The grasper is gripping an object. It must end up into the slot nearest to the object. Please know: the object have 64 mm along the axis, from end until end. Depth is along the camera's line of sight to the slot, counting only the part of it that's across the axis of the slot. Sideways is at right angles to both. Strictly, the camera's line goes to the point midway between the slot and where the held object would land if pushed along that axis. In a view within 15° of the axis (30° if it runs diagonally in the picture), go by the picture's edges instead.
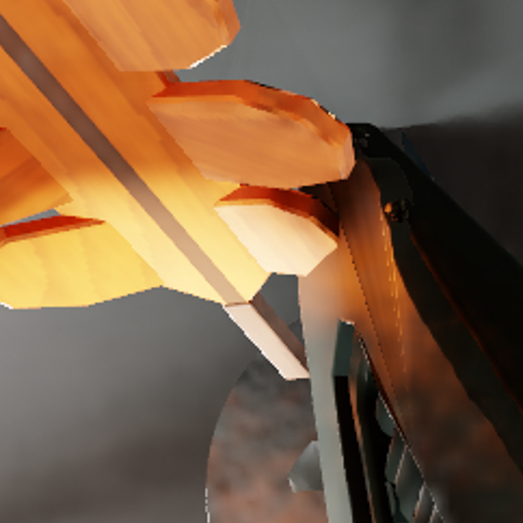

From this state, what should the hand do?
Tilt the object's tail end 6.2° farther from the camera, pivoting on its leading end. Shift the object 7 mm closer to the camera. Then guide it straight in.
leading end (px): (299, 367)
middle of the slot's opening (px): (376, 459)
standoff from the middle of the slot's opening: 5 mm
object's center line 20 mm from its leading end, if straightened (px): (186, 230)
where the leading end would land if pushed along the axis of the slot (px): (324, 397)
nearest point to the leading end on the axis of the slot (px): (351, 428)
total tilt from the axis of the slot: 6.2°
